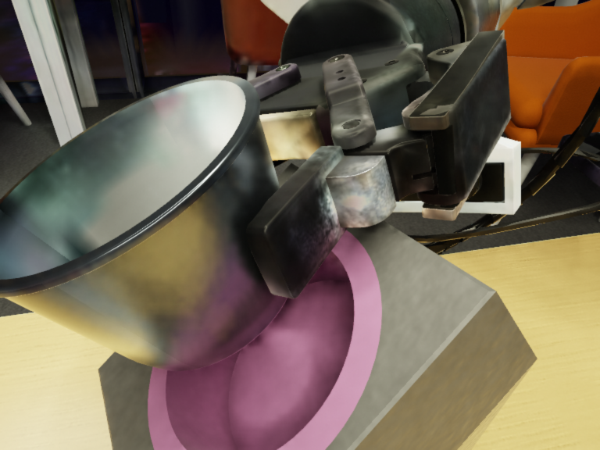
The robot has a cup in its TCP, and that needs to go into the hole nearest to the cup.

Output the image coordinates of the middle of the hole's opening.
(251, 335)
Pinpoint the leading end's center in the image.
(216, 291)
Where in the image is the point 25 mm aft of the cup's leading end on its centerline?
(172, 237)
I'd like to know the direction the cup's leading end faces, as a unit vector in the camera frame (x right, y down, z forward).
[0.38, 0.70, 0.60]
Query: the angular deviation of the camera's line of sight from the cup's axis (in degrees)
52
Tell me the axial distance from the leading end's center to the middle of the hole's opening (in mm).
10.4
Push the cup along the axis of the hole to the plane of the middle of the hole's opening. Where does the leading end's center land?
(237, 305)
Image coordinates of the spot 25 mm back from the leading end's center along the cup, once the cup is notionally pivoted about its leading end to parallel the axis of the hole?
(156, 250)
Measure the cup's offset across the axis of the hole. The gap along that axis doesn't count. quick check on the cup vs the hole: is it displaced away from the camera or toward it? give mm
away from the camera, 13.8 mm
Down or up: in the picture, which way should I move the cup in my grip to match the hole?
down
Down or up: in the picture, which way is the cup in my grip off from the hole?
up
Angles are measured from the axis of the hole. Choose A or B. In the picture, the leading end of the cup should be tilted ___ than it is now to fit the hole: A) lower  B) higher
B
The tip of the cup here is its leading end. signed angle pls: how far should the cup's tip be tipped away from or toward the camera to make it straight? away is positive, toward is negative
-4°
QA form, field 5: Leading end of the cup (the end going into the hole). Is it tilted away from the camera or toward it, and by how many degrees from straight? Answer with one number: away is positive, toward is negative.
4°
